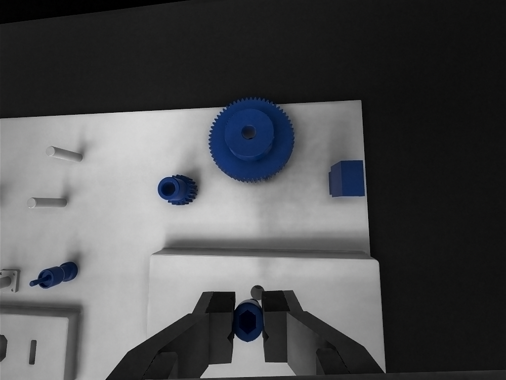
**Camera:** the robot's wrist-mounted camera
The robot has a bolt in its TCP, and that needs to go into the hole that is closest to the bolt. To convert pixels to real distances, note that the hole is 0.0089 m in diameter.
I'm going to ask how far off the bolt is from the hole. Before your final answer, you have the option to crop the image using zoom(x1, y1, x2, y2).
zoom(190, 230, 340, 380)
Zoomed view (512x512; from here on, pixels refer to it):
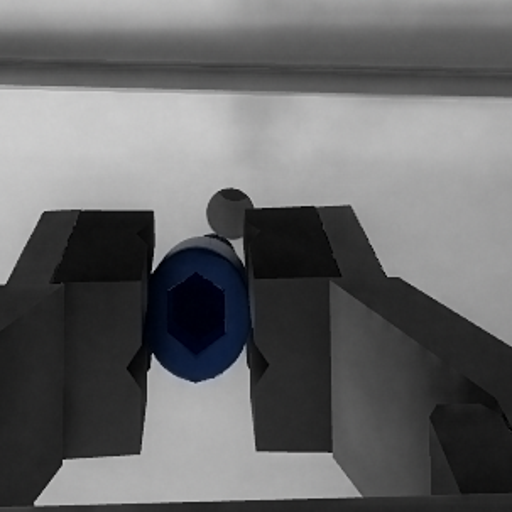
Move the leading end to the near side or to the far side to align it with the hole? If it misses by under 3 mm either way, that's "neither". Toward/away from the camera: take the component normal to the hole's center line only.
neither
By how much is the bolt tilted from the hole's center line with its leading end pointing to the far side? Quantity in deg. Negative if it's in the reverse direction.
21
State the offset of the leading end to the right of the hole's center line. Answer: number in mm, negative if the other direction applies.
-2.1
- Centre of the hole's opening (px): (231, 213)
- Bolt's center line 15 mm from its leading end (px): (204, 285)
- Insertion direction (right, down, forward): [0.08, 0.08, 0.99]
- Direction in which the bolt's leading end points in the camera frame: [0.07, 0.43, 0.90]
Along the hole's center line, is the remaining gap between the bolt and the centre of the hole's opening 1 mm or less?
No
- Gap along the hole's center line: 16.0 mm
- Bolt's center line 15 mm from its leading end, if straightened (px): (202, 332)
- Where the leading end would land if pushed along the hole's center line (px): (219, 211)
